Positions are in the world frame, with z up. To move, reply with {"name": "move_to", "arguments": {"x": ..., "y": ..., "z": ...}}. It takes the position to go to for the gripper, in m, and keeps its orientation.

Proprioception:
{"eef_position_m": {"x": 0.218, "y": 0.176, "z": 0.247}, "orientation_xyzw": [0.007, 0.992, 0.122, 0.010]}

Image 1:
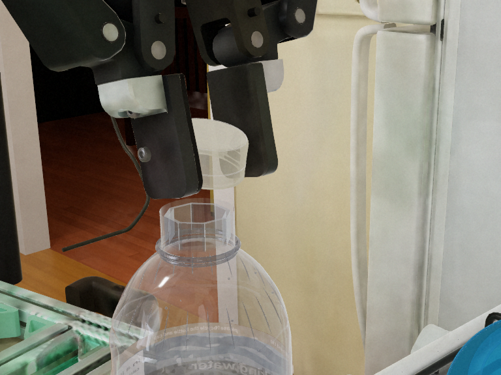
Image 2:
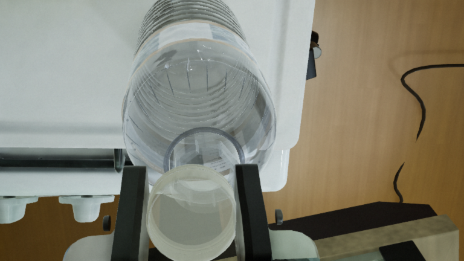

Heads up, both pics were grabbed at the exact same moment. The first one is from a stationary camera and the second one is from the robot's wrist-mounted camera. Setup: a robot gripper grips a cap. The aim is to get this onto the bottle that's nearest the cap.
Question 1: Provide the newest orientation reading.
[0.007, 0.992, 0.122, 0.010]

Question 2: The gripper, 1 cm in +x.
{"name": "move_to", "arguments": {"x": 0.228, "y": 0.176, "z": 0.247}}
